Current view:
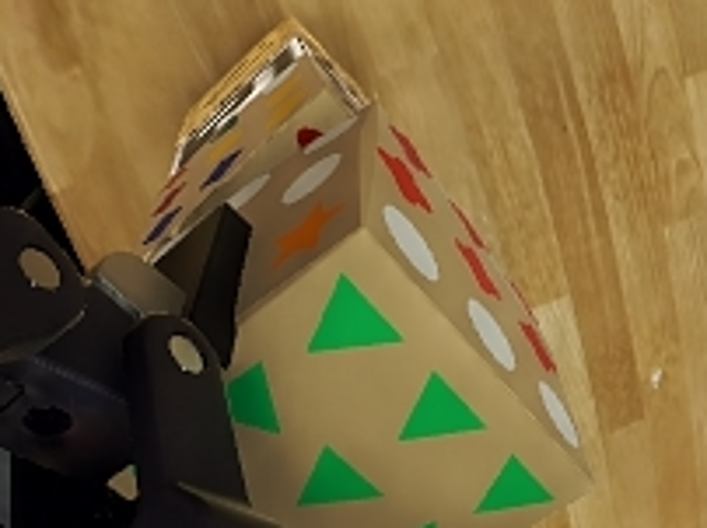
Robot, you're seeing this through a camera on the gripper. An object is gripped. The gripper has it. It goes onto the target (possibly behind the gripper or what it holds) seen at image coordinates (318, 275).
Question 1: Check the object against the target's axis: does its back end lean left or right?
left
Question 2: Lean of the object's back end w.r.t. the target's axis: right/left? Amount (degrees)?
8.0° left
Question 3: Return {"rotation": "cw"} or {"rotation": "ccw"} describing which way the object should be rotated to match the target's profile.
{"rotation": "ccw"}
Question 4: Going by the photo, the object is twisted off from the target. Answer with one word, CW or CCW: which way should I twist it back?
CCW
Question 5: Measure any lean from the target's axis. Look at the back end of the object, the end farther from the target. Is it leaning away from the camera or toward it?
Away
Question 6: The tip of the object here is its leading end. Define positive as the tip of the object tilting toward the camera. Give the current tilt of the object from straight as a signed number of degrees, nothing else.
5.0
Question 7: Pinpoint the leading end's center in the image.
[342, 284]
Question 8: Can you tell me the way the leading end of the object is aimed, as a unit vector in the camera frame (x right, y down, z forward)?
[0.06, -0.43, 0.90]
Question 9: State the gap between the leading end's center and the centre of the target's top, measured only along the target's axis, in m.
0.008
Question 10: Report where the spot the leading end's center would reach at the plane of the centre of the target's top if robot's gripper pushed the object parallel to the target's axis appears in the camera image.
[337, 269]
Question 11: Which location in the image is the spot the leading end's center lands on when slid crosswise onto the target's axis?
[321, 290]
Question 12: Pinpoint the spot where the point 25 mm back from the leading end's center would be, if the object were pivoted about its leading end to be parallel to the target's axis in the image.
[358, 342]
